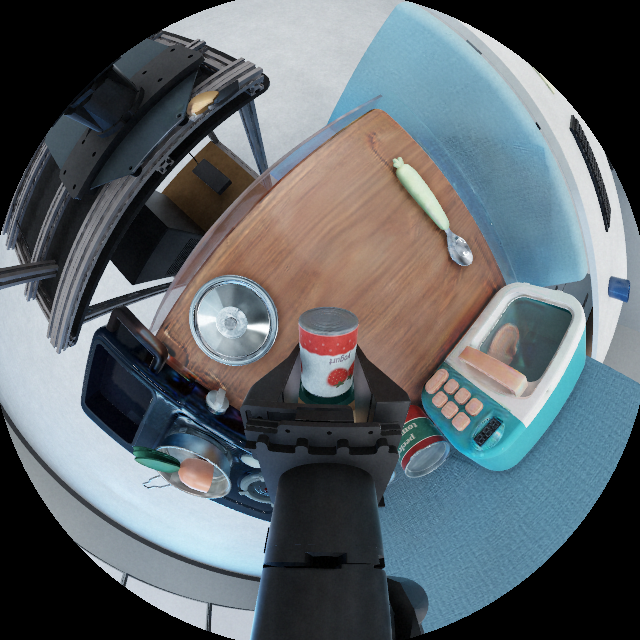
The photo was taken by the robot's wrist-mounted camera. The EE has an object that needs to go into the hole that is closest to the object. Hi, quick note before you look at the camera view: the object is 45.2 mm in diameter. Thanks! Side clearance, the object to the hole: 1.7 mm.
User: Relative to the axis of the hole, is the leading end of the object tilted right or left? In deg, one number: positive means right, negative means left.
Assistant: -1

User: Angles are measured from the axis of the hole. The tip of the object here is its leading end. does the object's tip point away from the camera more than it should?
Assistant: no

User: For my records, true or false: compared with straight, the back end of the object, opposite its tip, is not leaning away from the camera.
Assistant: False
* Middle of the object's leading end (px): (326, 379)
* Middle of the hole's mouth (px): (327, 384)
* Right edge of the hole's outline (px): (353, 384)
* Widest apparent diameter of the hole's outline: 52 px
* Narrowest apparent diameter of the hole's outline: 37 px
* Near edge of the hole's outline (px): (327, 404)
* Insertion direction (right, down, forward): [0.01, 0.86, 0.50]
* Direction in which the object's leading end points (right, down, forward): [-0.01, 0.89, 0.45]
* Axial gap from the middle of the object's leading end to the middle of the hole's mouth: 0.0092 m
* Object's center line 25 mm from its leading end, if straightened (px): (327, 358)
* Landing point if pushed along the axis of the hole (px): (326, 386)
